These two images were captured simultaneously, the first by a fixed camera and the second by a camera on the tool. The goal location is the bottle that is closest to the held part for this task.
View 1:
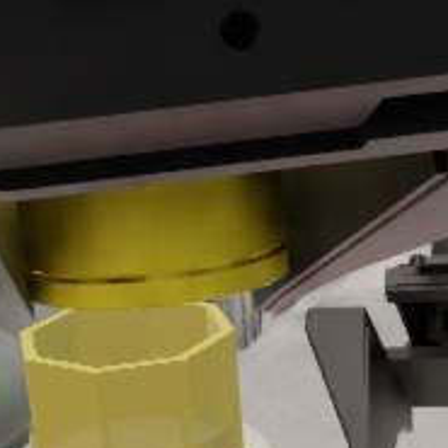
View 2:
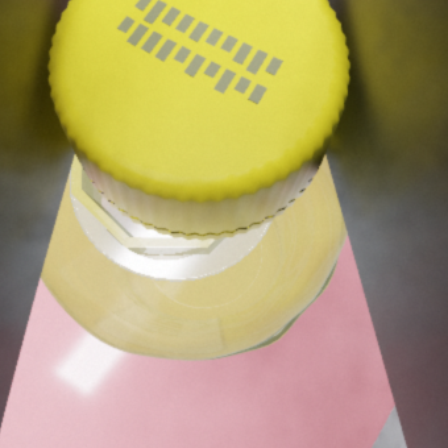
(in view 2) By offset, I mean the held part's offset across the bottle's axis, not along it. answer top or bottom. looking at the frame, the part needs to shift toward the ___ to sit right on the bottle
bottom
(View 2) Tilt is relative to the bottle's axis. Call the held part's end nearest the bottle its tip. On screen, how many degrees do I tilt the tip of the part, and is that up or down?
6°, up
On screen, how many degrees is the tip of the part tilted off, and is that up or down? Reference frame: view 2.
6°, down
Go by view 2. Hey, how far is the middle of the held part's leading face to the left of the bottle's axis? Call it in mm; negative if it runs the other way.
-5
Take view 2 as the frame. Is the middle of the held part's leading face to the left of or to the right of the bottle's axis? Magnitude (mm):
Right, 5 mm
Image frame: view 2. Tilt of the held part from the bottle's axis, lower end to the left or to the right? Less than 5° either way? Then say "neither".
neither
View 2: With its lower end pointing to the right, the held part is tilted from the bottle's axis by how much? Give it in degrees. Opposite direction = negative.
-1
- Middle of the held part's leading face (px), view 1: [155, 280]
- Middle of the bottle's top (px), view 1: [123, 330]
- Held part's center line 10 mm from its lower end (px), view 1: [147, 198]
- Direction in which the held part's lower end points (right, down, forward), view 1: [0.12, 0.97, 0.22]
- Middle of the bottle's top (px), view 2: [164, 157]
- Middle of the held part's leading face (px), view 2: [200, 120]
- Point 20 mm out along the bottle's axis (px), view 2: [149, 117]
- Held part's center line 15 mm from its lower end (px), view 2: [199, 69]
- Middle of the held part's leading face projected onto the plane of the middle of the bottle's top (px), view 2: [201, 129]
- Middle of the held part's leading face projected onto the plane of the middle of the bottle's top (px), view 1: [159, 315]
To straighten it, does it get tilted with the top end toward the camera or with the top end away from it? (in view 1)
Top toward
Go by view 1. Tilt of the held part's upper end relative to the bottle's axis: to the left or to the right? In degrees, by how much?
0°
